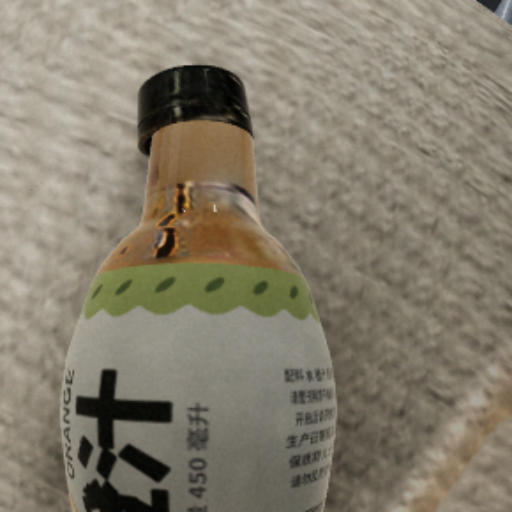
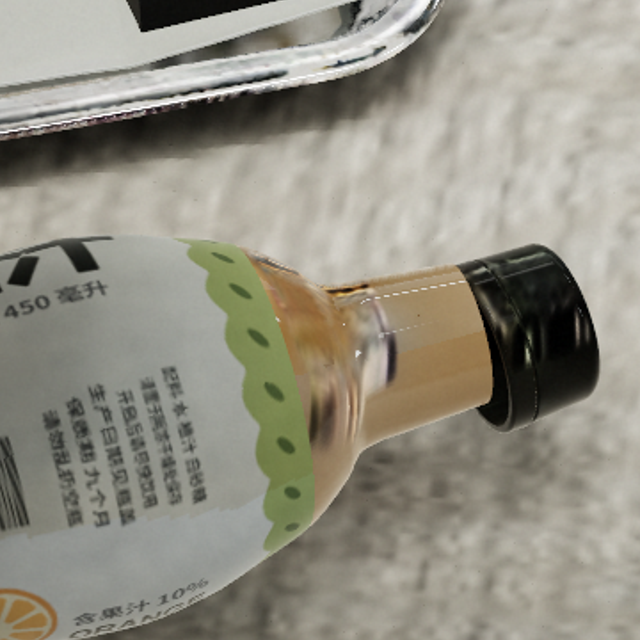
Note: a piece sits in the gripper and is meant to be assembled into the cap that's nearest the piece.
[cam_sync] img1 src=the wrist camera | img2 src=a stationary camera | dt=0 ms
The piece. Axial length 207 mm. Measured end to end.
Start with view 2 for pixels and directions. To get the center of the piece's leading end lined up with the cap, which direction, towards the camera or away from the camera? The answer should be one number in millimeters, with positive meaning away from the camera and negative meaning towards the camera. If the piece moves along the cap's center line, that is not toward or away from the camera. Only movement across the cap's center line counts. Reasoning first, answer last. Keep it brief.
View 2: leading end at (467, 333), cap at (474, 351)
View 1: leading end at (202, 140), cap at (195, 143)
Let g be the gap along the axis, d the offset away from view 2's camera, and s the offset downward in view 2
s ≈ -3.5 mm
In view 2 it looks 0.1 mm out along the axis: 0.96 g + 0.3 d = 0.1
In view 1 it looks 1.8 mm across the axis (right is positive): -0.69 d + 0.72 s = 1.8
Solving: g = 2.1 mm, d = -6.3 mm
So: 6.3
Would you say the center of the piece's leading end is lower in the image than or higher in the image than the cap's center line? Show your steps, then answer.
Leading end at (467, 333), cap at (474, 351)
Gap along the axis ≈ 2.0 mm
Pushed straight in, it lands at (477, 329)
Its miss has a component of 19.7 px up in the image
Scale that way ≈ 5.56 px/mm
Offset = 19.7 / 5.56 = 3.5 mm
So: Higher
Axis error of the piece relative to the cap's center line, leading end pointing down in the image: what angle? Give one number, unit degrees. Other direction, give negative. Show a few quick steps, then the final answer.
Leading end at (467, 333)
50 mm back along its center line: (202, 404)
If it were straight, that would be at (212, 424)
The difference has a component of 22.1 px up in the image
At about 5.66 px/mm, that's 22.1 / 5.66 = 3.9 mm
Its rear end leans asin(3.9 / 50) = 4° that way, so its leading end points down in the image
So: 4
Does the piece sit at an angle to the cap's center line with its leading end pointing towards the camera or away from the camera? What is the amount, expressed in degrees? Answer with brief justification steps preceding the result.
If it were straight, the piece would be seen about 73° from end-on
It's seen about 76° from end-on
Its rear end leans 76 - 73 = 3° away from the camera, so its leading end points towards the camera
So: Towards, 3 degrees
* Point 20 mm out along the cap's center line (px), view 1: (201, 210)
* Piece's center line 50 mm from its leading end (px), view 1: (199, 326)
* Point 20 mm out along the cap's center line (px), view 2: (374, 387)
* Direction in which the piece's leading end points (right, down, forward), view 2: [0.94, -0.26, 0.24]
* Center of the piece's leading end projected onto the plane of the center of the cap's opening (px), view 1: (201, 134)
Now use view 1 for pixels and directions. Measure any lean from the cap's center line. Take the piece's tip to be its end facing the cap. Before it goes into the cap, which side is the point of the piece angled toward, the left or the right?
It's angled toward the right.
